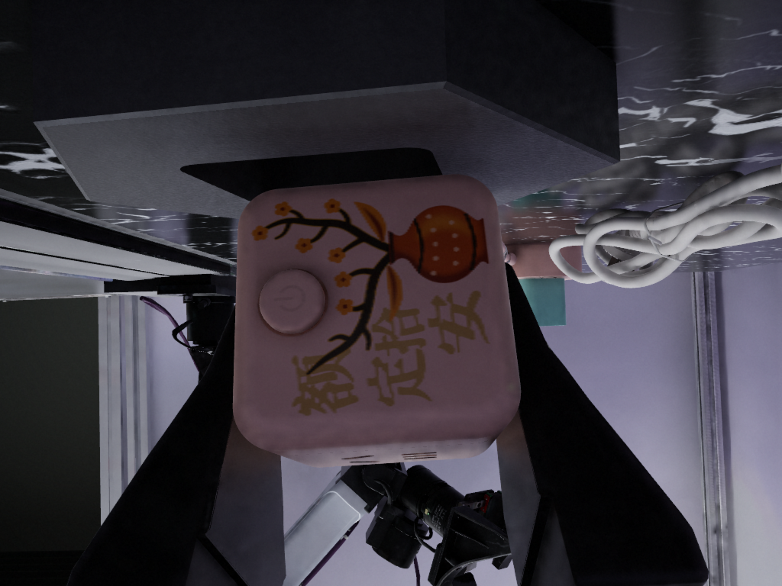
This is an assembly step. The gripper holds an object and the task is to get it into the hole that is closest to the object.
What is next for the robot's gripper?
Swing the object's back end 17° away from the camera, pivoting on its leading end. Roll it 7° counterclockwise, as seen from its back end. Shift the object 10.9 mm left. Then guide it straight in.

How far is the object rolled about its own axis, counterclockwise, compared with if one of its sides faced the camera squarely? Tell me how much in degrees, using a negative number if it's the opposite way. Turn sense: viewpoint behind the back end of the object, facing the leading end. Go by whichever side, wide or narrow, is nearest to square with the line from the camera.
4
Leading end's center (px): (374, 229)
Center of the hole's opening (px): (332, 184)
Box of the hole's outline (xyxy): [169, 145, 453, 209]
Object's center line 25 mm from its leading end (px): (379, 320)
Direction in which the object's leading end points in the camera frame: [-0.06, -0.94, 0.34]
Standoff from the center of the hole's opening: 12.1 mm
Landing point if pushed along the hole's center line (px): (373, 183)
